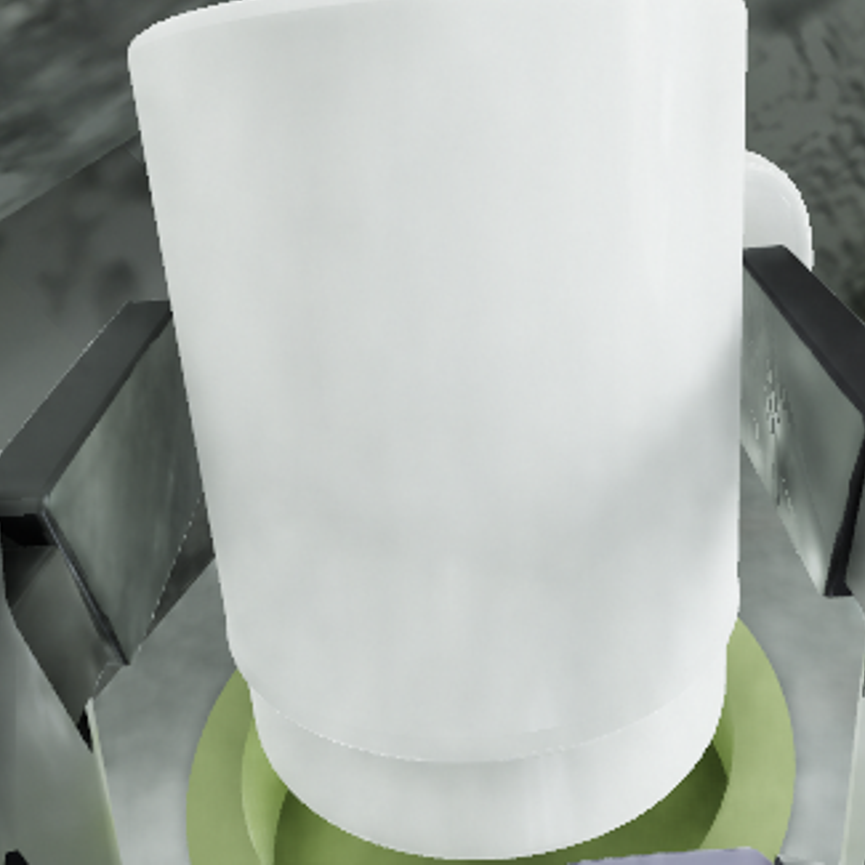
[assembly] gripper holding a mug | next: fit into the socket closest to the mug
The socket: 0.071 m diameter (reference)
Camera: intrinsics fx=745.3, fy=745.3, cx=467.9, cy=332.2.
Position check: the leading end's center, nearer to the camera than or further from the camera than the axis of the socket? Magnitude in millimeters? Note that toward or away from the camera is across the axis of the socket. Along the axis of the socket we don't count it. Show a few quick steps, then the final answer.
Leading end at (487, 658), socket at (482, 698)
Gap along the axis ≈ 6.5 mm
Pushed straight in, it lands at (493, 692)
Its miss has a component of 3.7 px further from the camera
Scale that way ≈ 5.27 px/mm
Offset = 3.7 / 5.27 = 0.7 mm
Answer: 0.7 mm further
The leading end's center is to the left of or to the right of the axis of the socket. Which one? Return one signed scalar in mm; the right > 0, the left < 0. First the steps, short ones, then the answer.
Leading end at (487, 658), socket at (482, 698)
Gap along the axis ≈ 6.5 mm
Pushed straight in, it lands at (493, 692)
Its miss has a component of 11.7 px to the right
Scale that way ≈ 6.66 px/mm
Offset = 11.7 / 6.66 = 1.8 mm
Answer: 1.8
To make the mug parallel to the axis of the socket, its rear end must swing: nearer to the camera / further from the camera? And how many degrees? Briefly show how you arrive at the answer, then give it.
If it were straight, the mug would be seen about 47° from end-on
It's seen about 52° from end-on
Its rear end leans 52 - 47 = 5° further from the camera, so its leading end points nearer to the camera
Answer: 5° nearer
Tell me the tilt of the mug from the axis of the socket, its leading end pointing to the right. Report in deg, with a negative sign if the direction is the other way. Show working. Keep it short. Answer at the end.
Leading end at (487, 658)
50 mm back along its center line: (461, 331)
If it were straight, that would be at (434, 346)
The difference has a component of 29.8 px to the right
At about 7.79 px/mm, that's 29.8 / 7.79 = 3.8 mm
Its rear end leans asin(3.8 / 50) = 4° that way, so its leading end points to the left
Answer: -4
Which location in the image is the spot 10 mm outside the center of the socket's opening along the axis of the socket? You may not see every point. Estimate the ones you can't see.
(473, 645)
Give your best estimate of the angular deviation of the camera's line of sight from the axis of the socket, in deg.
44
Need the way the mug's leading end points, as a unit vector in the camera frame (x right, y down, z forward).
[0.07, 0.97, 0.25]
